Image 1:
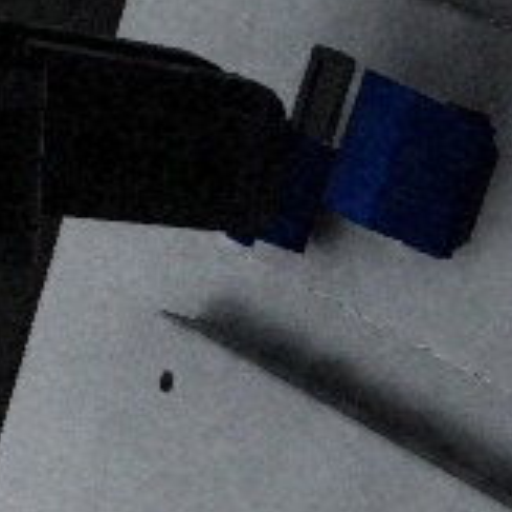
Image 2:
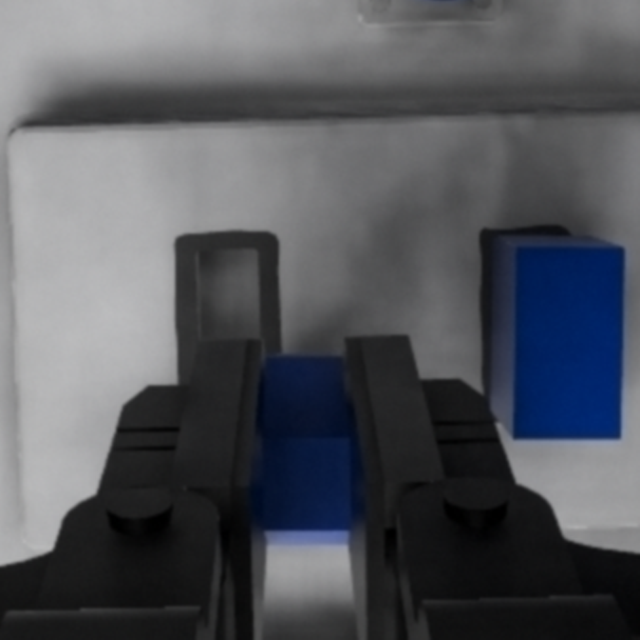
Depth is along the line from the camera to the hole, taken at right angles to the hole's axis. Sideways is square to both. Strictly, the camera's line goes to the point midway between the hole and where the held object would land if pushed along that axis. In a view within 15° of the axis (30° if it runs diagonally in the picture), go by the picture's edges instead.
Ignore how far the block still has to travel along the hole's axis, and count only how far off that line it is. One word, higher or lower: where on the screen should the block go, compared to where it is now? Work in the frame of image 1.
higher
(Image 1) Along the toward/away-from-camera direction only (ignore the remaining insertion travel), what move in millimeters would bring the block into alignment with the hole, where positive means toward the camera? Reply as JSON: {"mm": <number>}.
{"mm": -8.0}
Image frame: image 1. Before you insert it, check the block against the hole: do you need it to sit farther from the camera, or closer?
Farther
